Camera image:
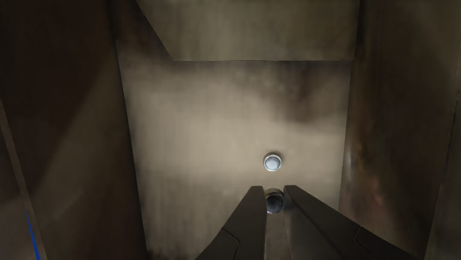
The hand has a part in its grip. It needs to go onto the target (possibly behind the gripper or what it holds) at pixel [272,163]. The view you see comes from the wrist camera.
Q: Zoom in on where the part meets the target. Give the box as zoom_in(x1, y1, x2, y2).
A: zoom_in(210, 120, 320, 230)
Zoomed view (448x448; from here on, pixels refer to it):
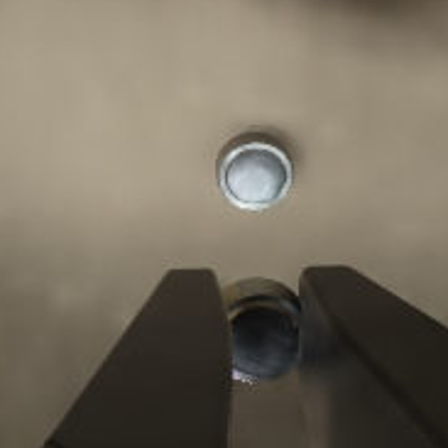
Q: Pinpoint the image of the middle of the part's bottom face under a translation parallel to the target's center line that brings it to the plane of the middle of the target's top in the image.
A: (224, 158)
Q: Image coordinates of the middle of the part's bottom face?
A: (254, 321)
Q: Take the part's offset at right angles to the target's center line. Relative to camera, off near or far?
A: Near
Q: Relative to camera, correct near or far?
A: Far
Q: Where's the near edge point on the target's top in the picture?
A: (249, 144)
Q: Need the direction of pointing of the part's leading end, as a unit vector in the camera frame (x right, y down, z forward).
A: [0.01, -0.26, 0.97]
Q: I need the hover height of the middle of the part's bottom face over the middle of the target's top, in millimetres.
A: 34
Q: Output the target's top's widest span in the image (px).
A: 76
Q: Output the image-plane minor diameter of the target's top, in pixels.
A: 69
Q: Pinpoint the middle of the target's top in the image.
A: (256, 178)
